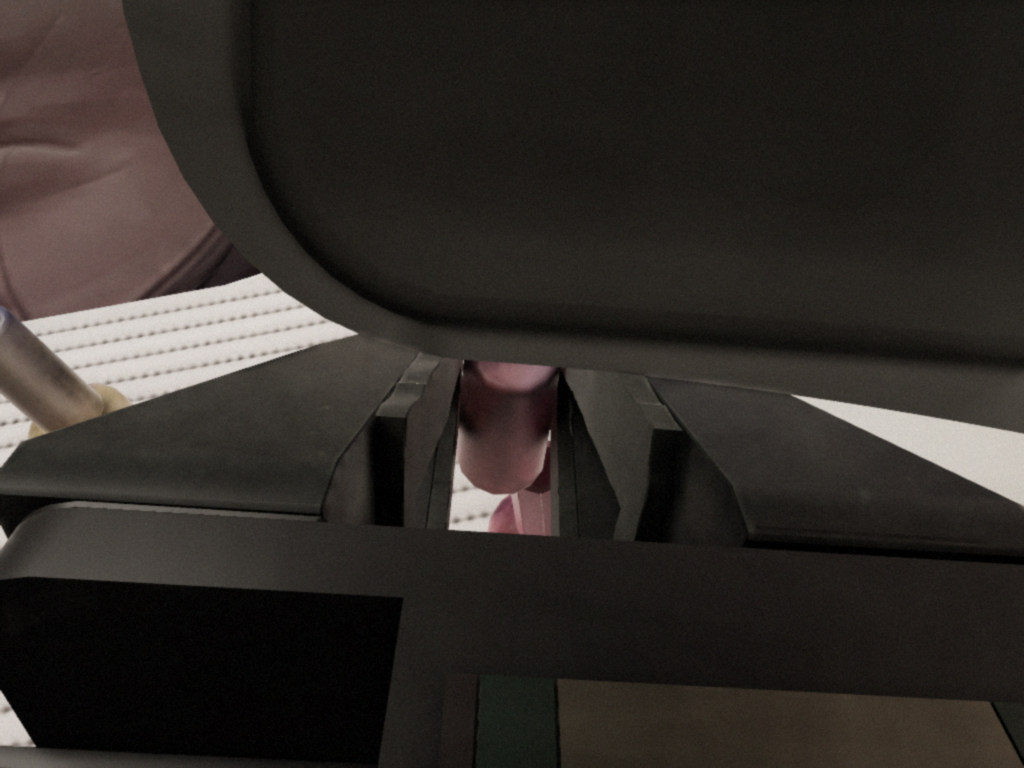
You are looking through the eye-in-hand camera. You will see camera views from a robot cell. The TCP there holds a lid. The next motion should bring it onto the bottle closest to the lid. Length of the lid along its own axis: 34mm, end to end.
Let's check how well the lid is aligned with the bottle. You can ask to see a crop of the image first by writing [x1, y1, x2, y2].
[420, 320, 700, 600]
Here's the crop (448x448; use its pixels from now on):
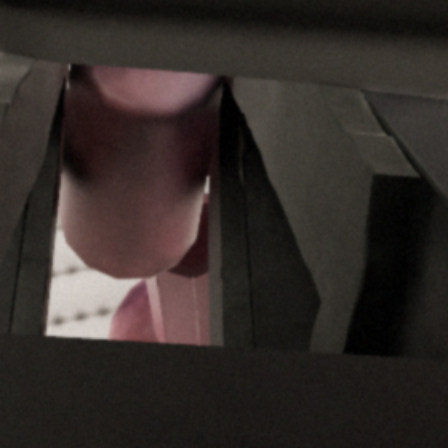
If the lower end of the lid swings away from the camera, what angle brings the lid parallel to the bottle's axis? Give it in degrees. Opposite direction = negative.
-2
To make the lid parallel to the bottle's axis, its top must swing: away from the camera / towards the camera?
Away
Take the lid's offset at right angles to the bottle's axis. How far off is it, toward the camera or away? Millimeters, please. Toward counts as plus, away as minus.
+2.2 mm
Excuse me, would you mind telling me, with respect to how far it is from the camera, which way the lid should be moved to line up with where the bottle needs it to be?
Farther from the camera
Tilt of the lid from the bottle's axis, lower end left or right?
Left
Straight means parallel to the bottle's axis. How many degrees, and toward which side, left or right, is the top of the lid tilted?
8 degrees, right
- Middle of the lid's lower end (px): [128, 216]
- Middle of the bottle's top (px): [189, 232]
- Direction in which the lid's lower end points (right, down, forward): [-0.07, 0.54, 0.84]
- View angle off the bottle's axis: 28 deg
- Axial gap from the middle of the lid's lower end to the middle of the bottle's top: 9.7 mm
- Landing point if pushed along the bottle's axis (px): [135, 255]
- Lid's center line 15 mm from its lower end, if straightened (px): [116, 146]
